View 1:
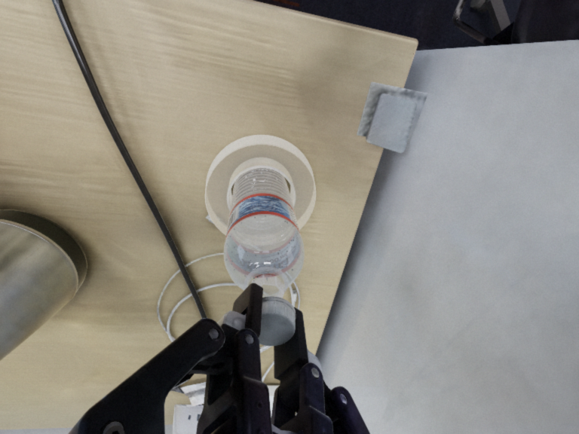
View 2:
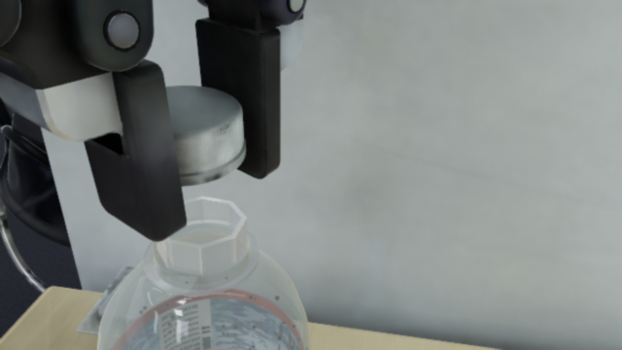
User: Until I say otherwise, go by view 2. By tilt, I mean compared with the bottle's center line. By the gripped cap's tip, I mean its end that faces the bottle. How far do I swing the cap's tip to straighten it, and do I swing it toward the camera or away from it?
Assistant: 5°, toward the camera
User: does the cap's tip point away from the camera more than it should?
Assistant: yes
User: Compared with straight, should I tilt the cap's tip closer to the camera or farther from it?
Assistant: Closer to the camera.
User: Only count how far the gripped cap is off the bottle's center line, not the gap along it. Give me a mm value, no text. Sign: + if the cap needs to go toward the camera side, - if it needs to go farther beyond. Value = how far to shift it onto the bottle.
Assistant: 3
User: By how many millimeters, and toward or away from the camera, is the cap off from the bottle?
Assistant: 3 mm away from the camera.
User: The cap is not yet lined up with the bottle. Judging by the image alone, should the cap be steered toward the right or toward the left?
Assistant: Toward the right
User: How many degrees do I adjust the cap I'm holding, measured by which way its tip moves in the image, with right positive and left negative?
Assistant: -2°
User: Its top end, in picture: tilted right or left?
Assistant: left
